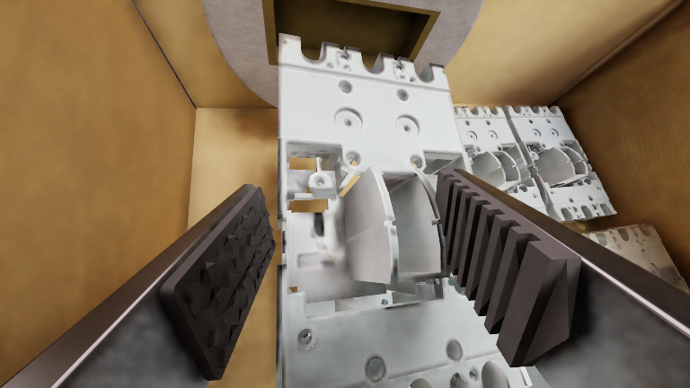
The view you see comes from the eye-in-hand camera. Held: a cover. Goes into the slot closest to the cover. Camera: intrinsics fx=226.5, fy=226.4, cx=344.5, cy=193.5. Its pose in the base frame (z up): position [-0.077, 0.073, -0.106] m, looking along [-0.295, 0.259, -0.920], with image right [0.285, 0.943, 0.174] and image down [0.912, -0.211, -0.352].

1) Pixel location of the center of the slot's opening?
(350, 39)
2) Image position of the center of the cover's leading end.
(357, 80)
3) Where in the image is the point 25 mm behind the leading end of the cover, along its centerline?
(363, 123)
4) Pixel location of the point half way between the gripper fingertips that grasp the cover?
(354, 212)
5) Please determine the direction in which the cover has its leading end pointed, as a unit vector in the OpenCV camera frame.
[-0.08, -0.95, 0.30]
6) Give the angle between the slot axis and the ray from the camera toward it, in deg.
37
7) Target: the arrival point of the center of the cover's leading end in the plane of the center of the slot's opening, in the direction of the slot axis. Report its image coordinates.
(349, 41)
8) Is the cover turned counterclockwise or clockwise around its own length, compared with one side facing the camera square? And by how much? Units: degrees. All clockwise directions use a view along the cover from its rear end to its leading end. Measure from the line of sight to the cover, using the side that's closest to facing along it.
24 degrees clockwise
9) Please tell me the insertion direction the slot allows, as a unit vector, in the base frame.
[-0.99, 0.15, 0.00]
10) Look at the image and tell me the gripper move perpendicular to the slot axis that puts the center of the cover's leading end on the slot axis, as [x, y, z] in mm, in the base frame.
[0.0, 0.0, 0.7]
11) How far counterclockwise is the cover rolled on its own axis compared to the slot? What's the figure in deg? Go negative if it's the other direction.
-3
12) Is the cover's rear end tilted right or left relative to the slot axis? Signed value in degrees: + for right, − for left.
-4
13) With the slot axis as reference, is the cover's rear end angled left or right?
left
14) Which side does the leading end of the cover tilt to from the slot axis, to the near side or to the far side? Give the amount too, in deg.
1 degree to the near side
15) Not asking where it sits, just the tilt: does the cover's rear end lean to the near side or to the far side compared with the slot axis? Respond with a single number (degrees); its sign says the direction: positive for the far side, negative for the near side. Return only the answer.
1
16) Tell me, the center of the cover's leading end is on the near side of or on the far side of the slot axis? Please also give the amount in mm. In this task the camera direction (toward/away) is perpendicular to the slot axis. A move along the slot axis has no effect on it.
0.6 mm to the far side
